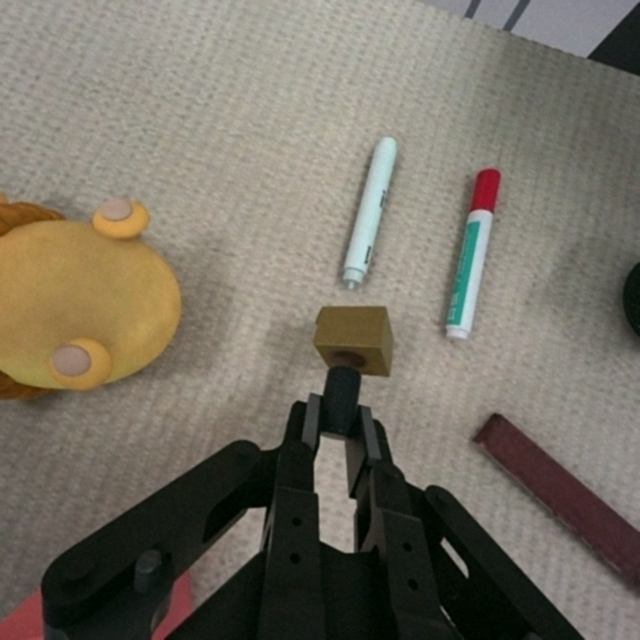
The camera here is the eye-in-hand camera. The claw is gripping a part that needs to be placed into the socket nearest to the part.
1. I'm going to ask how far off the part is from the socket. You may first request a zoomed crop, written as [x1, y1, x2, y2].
[290, 310, 440, 460]
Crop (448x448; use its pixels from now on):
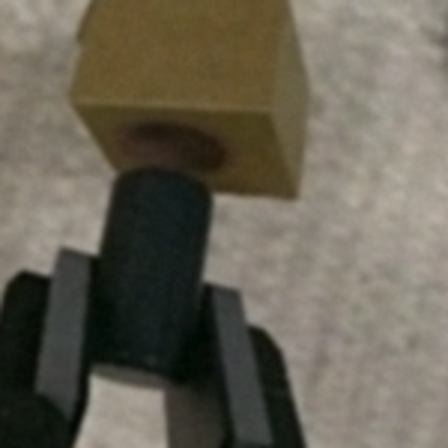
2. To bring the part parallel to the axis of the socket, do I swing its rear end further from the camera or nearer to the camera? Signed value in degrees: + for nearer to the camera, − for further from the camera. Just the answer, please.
+1
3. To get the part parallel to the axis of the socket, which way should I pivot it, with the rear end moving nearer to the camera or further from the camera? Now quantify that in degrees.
nearer, 1°
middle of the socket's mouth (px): (174, 147)
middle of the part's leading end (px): (163, 185)
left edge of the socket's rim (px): (122, 137)
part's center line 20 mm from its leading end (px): (143, 302)
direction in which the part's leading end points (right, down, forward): [0.20, -0.85, 0.50]
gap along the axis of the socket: 7.7 mm
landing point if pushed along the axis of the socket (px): (171, 144)
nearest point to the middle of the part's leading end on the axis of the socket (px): (166, 188)
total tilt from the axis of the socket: 1°
